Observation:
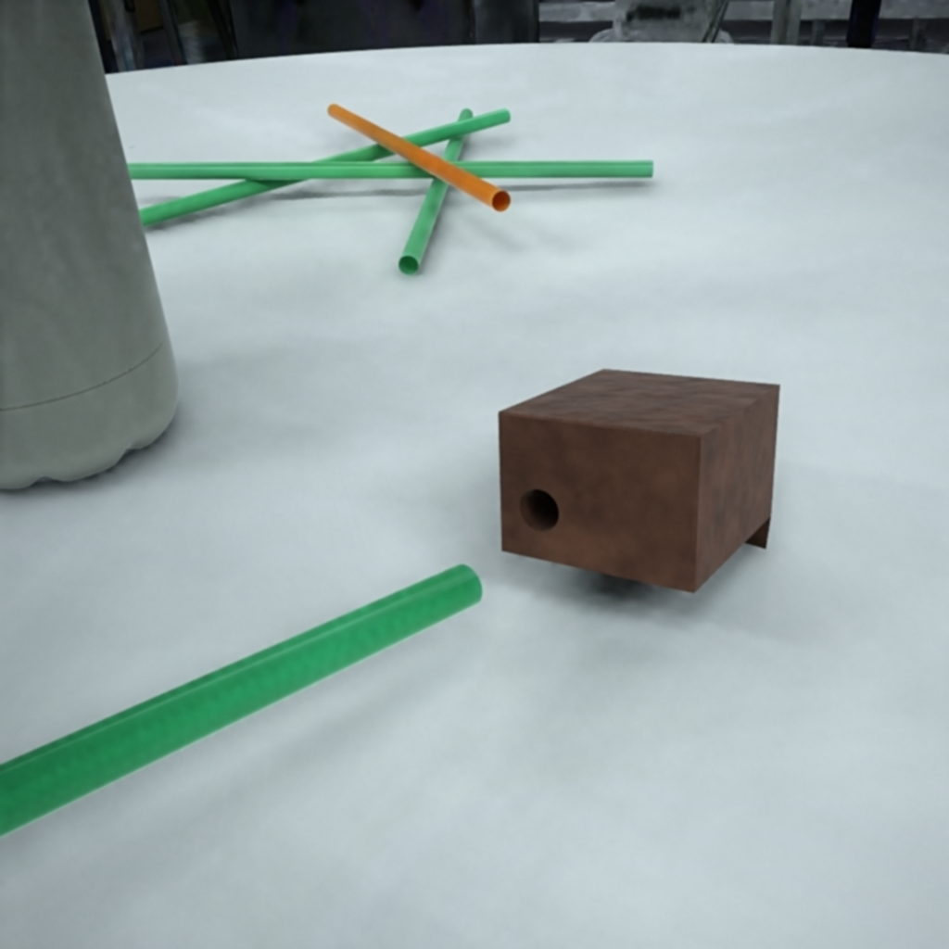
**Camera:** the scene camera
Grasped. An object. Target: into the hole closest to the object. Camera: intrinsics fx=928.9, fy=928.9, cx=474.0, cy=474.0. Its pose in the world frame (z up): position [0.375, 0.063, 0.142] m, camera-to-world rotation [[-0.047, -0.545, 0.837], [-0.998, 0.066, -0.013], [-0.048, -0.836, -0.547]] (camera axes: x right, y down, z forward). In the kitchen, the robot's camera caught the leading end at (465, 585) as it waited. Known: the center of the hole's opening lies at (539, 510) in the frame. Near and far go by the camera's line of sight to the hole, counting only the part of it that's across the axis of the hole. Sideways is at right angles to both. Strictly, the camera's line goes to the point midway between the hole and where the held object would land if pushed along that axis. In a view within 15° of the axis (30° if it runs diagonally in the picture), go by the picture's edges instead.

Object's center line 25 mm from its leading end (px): (357, 635)
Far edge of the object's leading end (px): (453, 593)
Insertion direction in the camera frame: [0.55, -0.27, 0.79]
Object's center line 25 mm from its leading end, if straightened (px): (375, 644)
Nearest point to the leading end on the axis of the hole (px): (469, 552)
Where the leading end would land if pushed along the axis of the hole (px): (534, 540)
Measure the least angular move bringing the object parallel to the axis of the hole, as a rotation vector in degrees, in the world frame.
[2, -1, 9]
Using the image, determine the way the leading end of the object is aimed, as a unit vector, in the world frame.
[0.68, -0.70, -0.22]
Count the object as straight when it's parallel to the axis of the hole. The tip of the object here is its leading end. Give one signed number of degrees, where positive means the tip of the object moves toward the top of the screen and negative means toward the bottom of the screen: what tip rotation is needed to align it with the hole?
6
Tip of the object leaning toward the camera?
Yes
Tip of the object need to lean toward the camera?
No
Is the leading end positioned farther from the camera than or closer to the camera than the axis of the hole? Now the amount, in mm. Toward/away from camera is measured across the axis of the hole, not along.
4.7 mm farther
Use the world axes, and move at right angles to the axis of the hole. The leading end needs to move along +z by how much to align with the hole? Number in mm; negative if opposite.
6.4
